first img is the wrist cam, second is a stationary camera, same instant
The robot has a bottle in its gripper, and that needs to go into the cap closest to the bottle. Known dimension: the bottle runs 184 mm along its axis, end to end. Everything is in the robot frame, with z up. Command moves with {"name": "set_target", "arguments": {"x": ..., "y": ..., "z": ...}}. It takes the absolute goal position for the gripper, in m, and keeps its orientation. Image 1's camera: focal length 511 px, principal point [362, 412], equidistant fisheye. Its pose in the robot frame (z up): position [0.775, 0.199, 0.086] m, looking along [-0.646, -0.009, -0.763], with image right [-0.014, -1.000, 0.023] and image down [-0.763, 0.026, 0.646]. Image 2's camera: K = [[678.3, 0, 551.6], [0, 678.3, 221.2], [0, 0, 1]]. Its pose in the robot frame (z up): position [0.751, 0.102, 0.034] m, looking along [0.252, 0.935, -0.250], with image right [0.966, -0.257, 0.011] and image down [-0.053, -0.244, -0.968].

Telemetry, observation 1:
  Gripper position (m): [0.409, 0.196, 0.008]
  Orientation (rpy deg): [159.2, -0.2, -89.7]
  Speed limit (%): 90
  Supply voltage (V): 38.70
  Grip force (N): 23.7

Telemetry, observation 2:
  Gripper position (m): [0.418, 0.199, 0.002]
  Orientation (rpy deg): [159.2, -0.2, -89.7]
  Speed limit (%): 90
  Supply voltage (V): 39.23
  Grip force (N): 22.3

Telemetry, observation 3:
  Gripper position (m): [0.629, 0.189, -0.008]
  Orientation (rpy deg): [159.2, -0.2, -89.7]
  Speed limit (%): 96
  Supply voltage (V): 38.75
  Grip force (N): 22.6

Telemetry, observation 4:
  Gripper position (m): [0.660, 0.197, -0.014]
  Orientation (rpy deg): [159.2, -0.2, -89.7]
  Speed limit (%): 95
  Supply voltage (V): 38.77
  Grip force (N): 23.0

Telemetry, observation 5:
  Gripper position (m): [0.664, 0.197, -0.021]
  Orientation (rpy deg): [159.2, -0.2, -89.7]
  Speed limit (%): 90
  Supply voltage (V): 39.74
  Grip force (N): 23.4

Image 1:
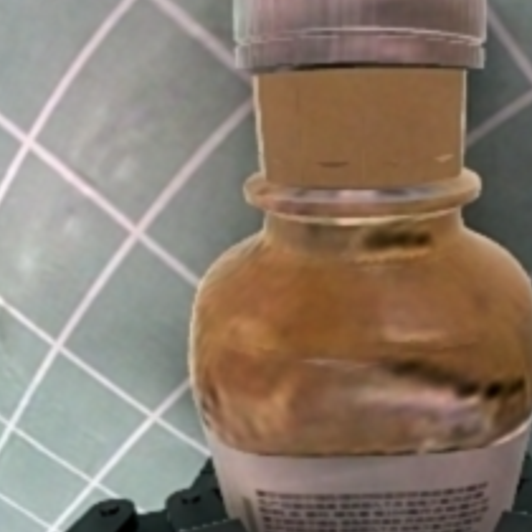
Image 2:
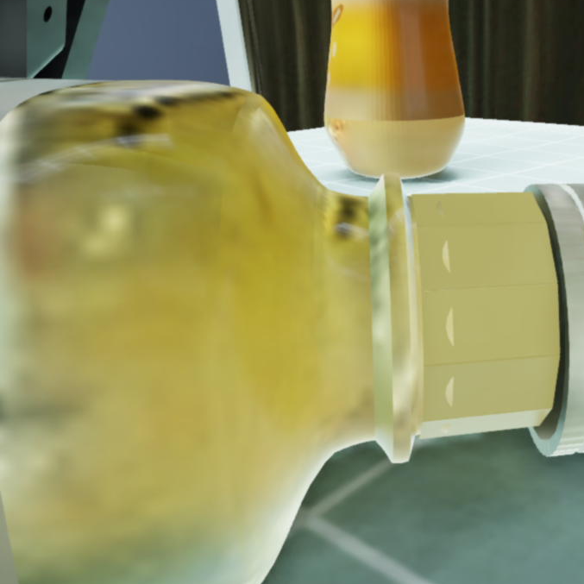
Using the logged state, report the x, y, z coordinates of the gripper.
[0.664, 0.197, -0.021]
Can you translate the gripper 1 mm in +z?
{"name": "set_target", "arguments": {"x": 0.664, "y": 0.197, "z": -0.020}}
